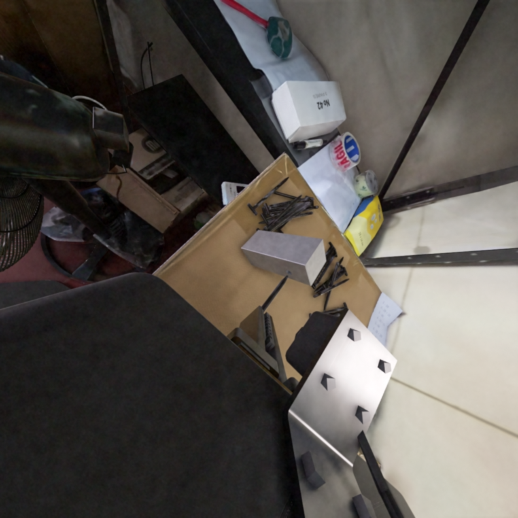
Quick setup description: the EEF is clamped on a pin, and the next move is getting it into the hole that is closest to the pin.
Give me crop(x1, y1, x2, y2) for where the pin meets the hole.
crop(230, 240, 330, 340)
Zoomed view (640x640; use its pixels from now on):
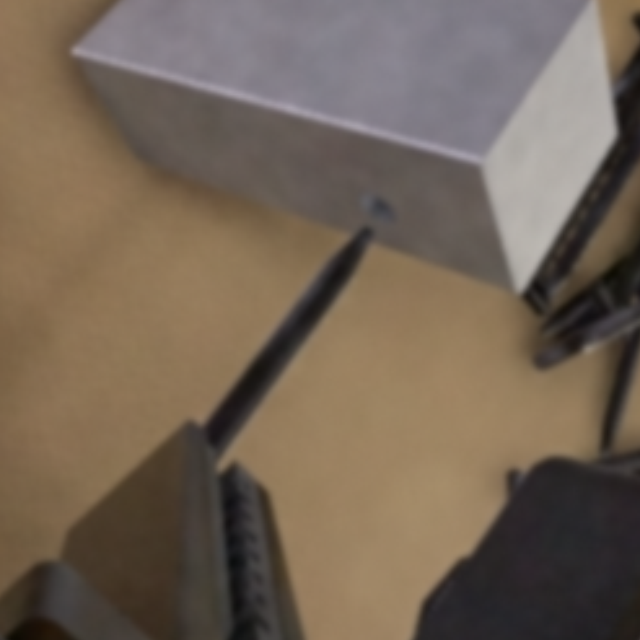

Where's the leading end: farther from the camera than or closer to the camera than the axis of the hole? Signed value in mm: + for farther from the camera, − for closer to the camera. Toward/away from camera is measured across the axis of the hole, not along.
-4.2

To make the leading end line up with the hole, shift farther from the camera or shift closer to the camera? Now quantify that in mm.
farther, 4.2 mm

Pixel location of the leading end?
(370, 228)

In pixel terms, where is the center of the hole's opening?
(378, 208)

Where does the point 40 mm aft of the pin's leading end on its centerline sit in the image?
(222, 427)

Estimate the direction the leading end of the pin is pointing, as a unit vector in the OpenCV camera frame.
[0.61, -0.67, 0.43]

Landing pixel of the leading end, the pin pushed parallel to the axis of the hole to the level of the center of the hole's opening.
(389, 201)
